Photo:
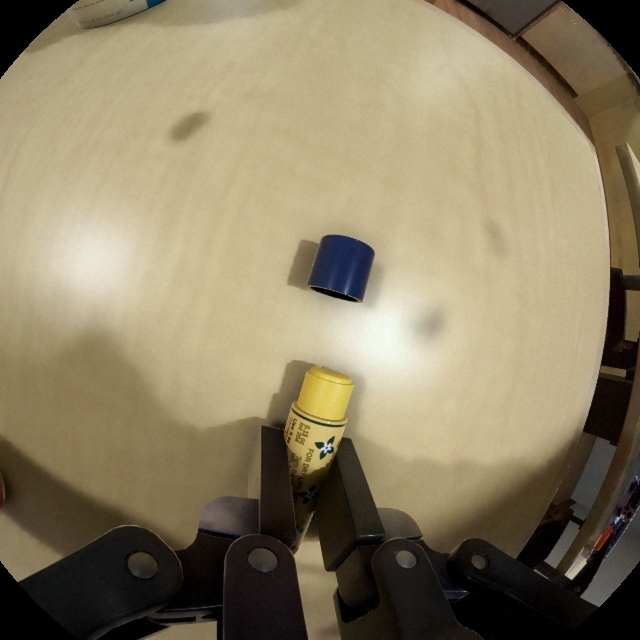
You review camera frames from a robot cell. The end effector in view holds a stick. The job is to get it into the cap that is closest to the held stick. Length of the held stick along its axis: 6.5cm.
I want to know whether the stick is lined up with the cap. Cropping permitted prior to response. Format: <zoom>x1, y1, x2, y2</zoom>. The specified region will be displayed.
<zoom>200, 240, 490, 530</zoom>
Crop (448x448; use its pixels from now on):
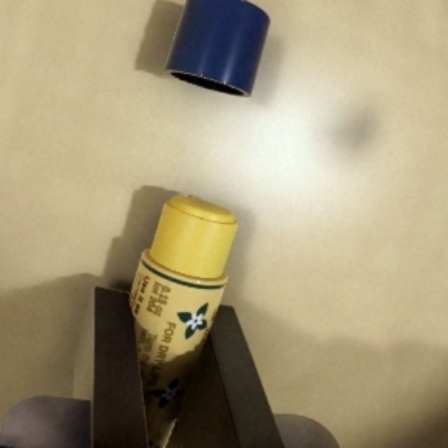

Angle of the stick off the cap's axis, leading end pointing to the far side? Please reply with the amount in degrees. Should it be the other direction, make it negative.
1
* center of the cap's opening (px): (207, 84)
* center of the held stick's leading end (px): (204, 204)
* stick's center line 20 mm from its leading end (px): (172, 305)
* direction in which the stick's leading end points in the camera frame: [0.28, -0.96, 0.03]
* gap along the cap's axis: 20.4 mm
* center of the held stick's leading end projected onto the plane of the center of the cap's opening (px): (236, 93)
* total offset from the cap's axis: 5.6 mm
